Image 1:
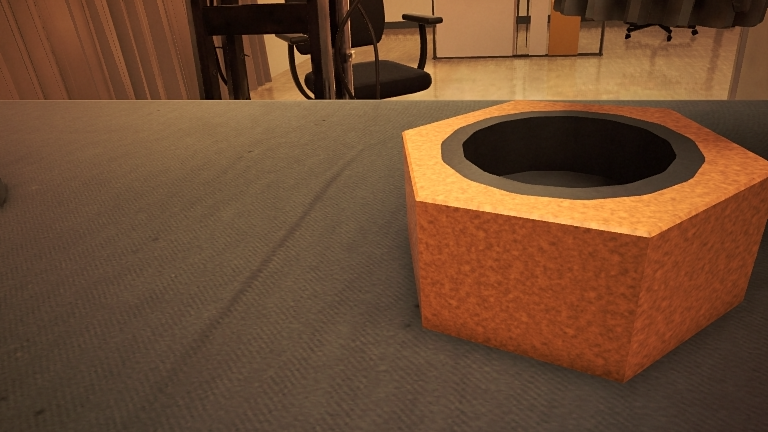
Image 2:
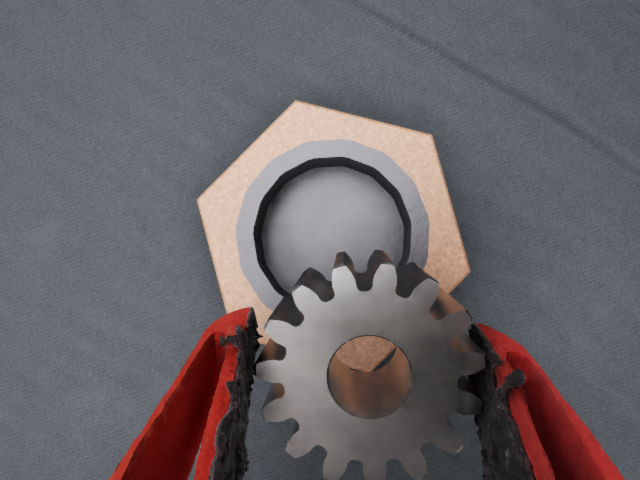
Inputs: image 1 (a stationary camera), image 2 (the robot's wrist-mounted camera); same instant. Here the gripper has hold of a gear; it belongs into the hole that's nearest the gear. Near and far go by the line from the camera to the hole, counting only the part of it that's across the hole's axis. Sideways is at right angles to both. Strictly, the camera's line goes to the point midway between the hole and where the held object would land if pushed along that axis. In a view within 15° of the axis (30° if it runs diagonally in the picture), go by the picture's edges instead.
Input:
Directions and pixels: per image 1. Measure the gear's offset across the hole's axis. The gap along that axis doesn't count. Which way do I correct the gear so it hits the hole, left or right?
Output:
left

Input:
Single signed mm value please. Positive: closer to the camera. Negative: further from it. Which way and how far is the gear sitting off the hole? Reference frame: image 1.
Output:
-22

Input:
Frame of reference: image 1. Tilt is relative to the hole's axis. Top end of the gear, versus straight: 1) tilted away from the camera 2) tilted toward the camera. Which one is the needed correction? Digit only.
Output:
2

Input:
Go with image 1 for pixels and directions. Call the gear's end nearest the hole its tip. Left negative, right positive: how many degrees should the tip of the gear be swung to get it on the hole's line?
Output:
5°

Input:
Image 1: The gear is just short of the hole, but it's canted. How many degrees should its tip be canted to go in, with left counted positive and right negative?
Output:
-5°

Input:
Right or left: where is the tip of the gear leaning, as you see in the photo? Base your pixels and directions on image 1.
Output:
left
